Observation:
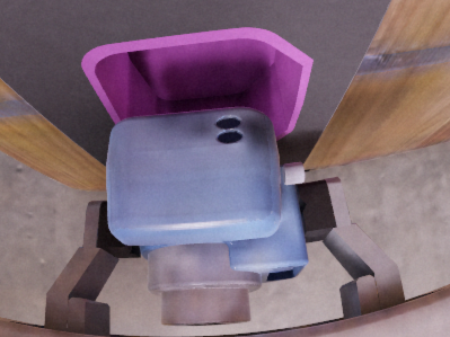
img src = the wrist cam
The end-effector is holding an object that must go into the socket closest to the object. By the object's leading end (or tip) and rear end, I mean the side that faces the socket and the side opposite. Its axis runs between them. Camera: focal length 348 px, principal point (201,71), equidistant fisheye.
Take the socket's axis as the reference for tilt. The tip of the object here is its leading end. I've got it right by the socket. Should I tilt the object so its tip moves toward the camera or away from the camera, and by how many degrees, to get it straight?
Tip toward the camera, 12°
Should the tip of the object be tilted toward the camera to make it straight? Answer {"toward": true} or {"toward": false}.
{"toward": true}
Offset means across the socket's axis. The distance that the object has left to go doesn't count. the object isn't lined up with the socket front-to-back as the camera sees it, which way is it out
back, away from the camera
